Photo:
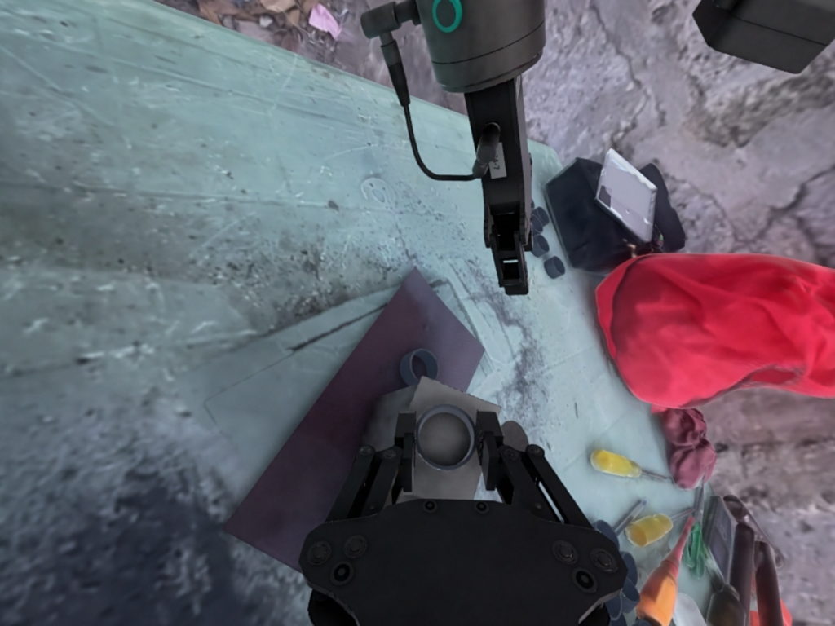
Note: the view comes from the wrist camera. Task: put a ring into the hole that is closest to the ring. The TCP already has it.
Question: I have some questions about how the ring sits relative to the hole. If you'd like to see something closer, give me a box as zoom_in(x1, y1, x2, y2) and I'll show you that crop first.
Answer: zoom_in(380, 350, 540, 510)
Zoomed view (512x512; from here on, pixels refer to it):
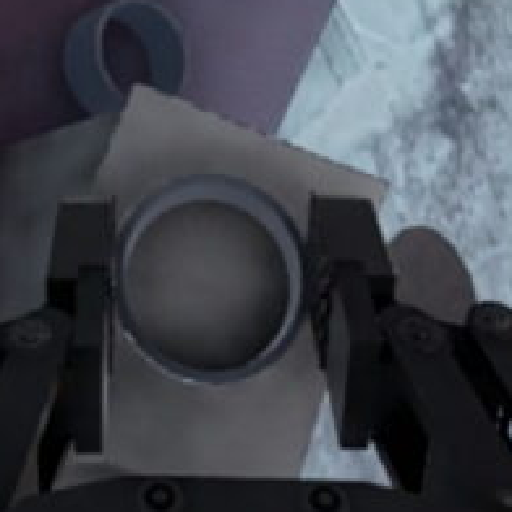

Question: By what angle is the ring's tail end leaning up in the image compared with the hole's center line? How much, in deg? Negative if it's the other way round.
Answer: 0

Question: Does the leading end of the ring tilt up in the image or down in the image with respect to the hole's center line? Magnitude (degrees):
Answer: 0°

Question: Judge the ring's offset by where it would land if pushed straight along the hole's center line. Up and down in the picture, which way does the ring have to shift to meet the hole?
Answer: Up
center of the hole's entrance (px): (202,271)
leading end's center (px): (207,284)
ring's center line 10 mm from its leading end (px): (210,277)
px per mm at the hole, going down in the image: 6.2
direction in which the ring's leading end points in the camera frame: [0.03, 0.42, 0.91]
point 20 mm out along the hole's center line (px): (208,257)
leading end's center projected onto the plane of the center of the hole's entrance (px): (204,290)
